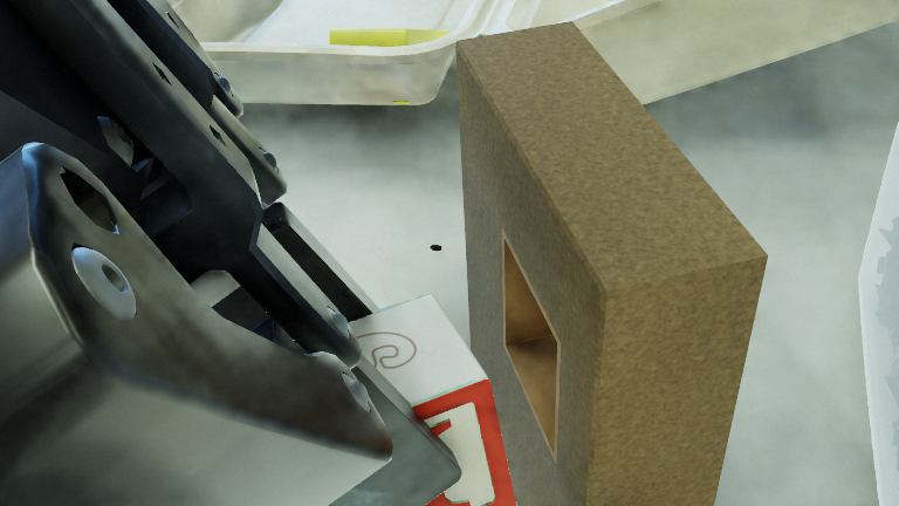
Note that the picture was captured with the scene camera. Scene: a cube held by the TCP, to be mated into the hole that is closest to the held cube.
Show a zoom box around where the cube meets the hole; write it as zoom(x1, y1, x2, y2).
zoom(310, 6, 810, 506)
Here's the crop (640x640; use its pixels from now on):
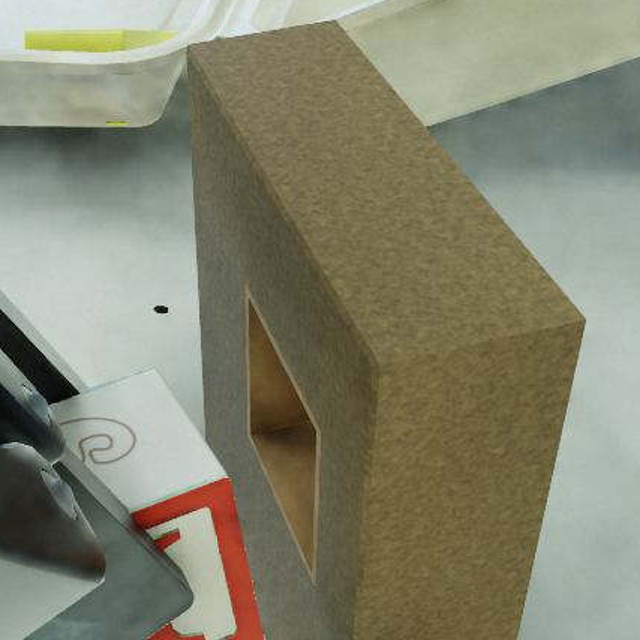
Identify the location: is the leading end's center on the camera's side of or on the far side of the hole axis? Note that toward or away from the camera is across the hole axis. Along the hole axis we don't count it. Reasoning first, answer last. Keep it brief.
Leading end at (209, 498), hole at (279, 433)
Gap along the axis ≈ 15.6 mm
Pushed straight in, it lands at (314, 473)
Its miss has a component of 24.2 px towards the camera
Scale that way ≈ 1.58 px/mm
Offset = 24.2 / 1.58 = 15.3 mm
=> Camera's side
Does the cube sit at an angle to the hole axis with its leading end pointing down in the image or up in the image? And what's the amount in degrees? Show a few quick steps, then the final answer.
Leading end at (209, 498)
10 mm back along its center line: (143, 523)
If it were straight, that would be at (140, 514)
The difference has a component of 9.5 px down in the image
At about 7.27 px/mm, that's 9.5 / 7.27 = 1.3 mm
Its tail end leans asin(1.3 / 10) = 7° that way, so its leading end points up in the image
=> Up, 7°
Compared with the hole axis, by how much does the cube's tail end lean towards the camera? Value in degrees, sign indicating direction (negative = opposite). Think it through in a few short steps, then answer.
Leading end at (209, 498)
10 mm back along its center line: (143, 523)
If it were straight, that would be at (140, 514)
The difference has a component of 0.1 px towards the camera
At about 0.76 px/mm, that's 0.1 / 0.76 = 0.1 mm
Its tail end leans asin(0.1 / 10) = 1° that way, so its leading end points away from the camera
=> 1
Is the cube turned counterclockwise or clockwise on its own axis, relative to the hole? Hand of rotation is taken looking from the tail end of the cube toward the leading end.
Counterclockwise
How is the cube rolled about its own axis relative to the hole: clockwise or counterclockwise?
Counterclockwise
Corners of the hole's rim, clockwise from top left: (248, 296), (316, 431), (312, 574), (250, 435)
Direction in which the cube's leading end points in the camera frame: [0.93, -0.32, 0.19]
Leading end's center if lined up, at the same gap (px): (183, 456)
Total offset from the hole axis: 16.7 mm
